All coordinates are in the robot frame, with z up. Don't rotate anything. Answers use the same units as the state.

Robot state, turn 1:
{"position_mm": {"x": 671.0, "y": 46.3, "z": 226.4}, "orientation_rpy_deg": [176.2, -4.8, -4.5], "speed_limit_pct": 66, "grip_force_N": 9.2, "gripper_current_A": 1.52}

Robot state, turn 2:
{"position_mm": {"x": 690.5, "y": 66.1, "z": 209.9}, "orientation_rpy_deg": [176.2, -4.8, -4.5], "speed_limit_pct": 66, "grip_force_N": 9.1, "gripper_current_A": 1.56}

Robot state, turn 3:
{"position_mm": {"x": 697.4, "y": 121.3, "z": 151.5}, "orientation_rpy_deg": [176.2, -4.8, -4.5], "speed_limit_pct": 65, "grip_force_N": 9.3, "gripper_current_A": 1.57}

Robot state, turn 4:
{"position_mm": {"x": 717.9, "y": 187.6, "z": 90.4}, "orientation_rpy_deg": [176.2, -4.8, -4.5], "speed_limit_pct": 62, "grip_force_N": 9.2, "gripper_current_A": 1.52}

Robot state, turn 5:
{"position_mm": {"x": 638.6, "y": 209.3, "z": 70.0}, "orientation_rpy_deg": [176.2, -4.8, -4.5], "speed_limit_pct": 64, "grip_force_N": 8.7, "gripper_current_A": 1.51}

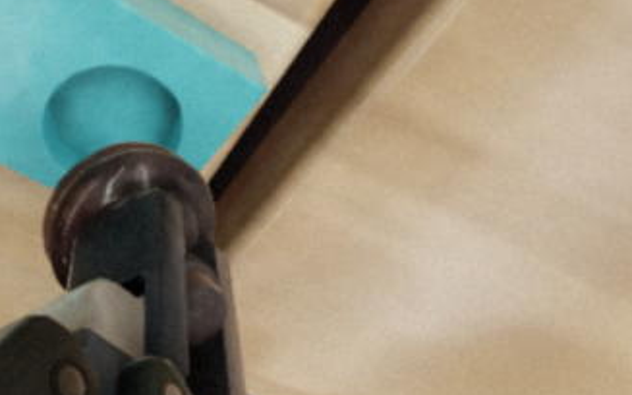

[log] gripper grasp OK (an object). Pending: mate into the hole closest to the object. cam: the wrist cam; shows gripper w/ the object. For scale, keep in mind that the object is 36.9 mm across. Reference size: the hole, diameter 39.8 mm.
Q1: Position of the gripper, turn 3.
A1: {"x": 697.4, "y": 121.3, "z": 151.5}
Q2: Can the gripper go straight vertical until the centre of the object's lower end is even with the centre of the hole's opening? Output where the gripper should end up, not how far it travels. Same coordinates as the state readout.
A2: {"x": 638.6, "y": 209.3, "z": 27.3}
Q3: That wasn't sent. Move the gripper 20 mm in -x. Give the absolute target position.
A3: {"x": 618.6, "y": 209.3, "z": 70.0}
